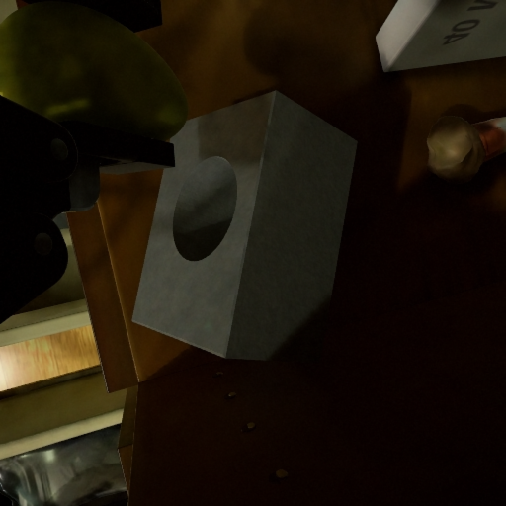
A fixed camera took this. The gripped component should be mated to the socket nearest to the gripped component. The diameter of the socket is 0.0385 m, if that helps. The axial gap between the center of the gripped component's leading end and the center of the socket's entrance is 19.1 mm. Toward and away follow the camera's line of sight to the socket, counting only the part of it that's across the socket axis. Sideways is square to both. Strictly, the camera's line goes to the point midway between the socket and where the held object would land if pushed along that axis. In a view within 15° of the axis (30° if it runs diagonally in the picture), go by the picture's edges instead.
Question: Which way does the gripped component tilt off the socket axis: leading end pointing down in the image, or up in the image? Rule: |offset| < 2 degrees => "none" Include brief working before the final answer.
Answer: Leading end at x=184, y=116
30 mm back along its center line: x=89, y=86
If it were straight, that would be at x=92, y=72
The difference has a component of 14.4 px down in the image
At about 3.75 px/mm, that's 14.4 / 3.75 = 3.8 mm
Its rear end leans asin(3.8 / 30) = 7° that way, so its leading end points up in the image
Final answer: Up

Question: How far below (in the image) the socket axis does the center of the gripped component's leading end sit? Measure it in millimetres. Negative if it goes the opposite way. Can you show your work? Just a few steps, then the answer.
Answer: Leading end at x=184, y=116, socket at x=202, y=208
Gap along the axis ≈ 19.1 mm
Pushed straight in, it lands at x=230, y=138
Its miss has a component of 75.3 px up in the image
Scale that way ≈ 2.87 px/mm
Offset = 75.3 / 2.87 = 26.2 mm
Final answer: -26.2

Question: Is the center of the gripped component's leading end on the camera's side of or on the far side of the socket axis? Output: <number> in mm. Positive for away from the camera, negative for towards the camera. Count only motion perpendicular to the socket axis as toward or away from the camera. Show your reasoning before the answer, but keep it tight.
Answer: Leading end at x=184, y=116, socket at x=202, y=208
Gap along the axis ≈ 19.1 mm
Pushed straight in, it lands at x=230, y=138
Its miss has a component of 1.7 px towards the camera
Scale that way ≈ 1.54 px/mm
Offset = 1.7 / 1.54 = 1.1 mm
Final answer: -1.1
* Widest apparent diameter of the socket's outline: 108 px
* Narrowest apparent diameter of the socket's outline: 58 px
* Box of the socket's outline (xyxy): [172, 156, 237, 261]
